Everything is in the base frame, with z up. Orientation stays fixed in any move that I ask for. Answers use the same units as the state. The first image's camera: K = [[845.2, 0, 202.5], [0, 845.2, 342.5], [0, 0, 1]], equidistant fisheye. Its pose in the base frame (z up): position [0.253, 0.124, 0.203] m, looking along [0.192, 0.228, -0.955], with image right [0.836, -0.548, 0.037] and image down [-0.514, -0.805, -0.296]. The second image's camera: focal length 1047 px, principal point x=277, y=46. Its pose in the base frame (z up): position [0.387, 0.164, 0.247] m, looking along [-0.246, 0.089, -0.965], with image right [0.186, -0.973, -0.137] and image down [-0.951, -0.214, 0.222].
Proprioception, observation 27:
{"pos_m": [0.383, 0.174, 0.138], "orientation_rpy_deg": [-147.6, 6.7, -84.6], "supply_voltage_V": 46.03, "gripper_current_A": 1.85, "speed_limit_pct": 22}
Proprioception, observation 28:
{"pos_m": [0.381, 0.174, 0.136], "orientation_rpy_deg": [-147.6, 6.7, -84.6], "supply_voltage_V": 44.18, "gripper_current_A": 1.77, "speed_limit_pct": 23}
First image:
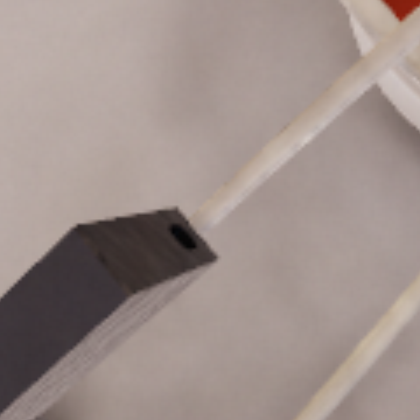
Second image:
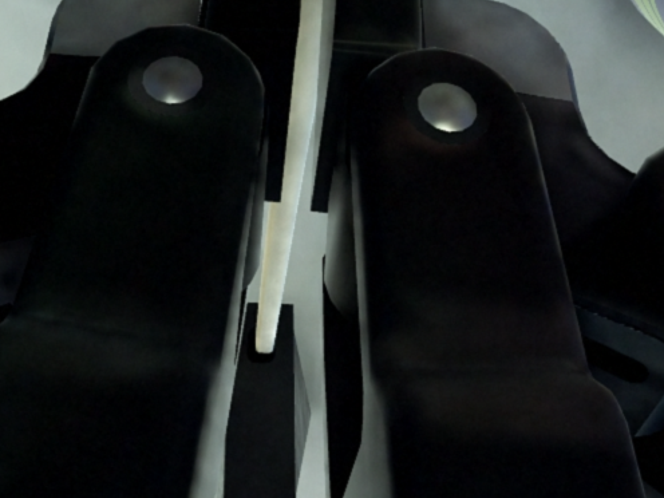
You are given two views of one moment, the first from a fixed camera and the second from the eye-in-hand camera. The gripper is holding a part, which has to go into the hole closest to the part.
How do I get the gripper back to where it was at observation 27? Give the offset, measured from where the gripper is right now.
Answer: [0.002, 0.000, 0.002]
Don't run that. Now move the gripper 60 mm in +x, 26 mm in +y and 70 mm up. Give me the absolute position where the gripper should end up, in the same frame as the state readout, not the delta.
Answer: [0.441, 0.200, 0.206]
